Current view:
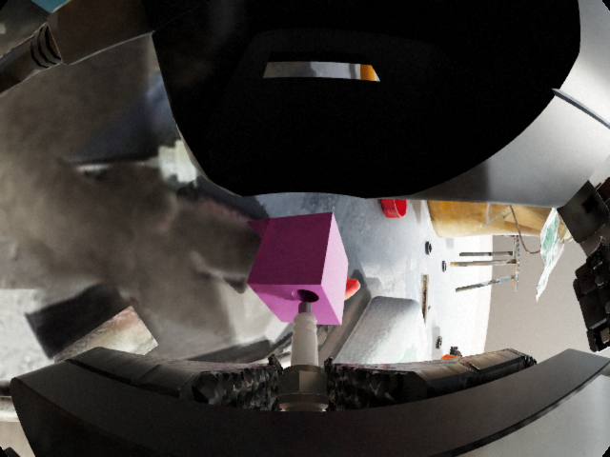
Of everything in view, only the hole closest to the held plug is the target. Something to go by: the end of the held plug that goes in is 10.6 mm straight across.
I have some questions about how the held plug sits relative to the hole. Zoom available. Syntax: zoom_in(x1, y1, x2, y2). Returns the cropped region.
zoom_in(260, 270, 380, 390)
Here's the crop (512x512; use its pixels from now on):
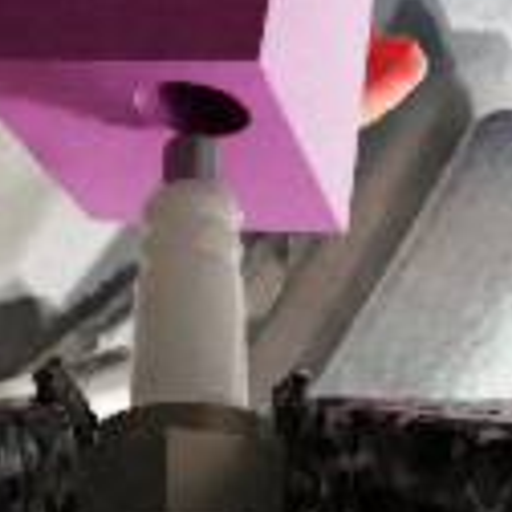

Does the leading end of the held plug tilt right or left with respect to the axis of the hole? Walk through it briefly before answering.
Leading end at (191, 145)
30 mm back along its center line: (187, 411)
If it were straight, that would be at (133, 417)
The difference has a component of 49.5 px right
At about 10.84 px/mm, that's 49.5 / 10.84 = 4.6 mm
Its rear end leans asin(4.6 / 30) = 9° that way, so its leading end points left
=> Left

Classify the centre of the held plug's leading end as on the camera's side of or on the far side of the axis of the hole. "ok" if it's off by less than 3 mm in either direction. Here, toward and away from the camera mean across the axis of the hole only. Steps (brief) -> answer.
Leading end at (191, 145), hole at (192, 110)
Gap along the axis ≈ 1.9 mm
Pushed straight in, it lands at (194, 129)
Its miss has a component of 18.4 px away from the camera
Scale that way ≈ 4.15 px/mm
Offset = 18.4 / 4.15 = 4.4 mm
=> Far side

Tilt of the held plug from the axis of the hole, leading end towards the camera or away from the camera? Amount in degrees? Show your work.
If it were straight, the held plug would be seen about 65° from end-on
It's seen about 56° from end-on
Its rear end leans 65 - 56 = 9° towards the camera, so its leading end points away from the camera
=> Away, 9°
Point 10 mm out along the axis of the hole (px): (174, 197)
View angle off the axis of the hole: 63°
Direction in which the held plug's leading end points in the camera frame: [0.01, -0.64, 0.77]
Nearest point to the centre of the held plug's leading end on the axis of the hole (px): (189, 126)
